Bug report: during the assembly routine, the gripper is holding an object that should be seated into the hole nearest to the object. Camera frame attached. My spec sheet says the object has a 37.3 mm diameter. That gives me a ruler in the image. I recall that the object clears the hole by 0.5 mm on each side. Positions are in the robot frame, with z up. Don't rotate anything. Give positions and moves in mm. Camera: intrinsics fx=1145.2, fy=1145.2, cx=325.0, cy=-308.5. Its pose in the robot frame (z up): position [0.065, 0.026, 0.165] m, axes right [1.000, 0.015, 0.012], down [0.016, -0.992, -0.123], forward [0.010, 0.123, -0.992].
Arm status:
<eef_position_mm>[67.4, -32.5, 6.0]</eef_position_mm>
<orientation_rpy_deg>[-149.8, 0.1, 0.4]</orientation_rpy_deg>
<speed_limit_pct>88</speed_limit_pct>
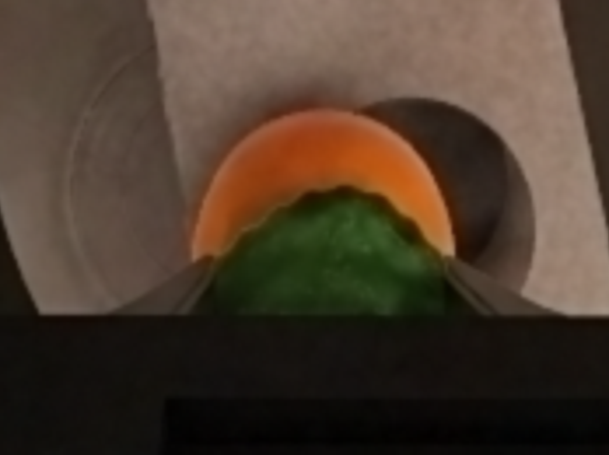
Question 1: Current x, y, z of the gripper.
[67.4, -32.5, 6.0]
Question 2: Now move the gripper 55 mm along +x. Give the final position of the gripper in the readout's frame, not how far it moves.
[122.4, -32.5, 6.0]
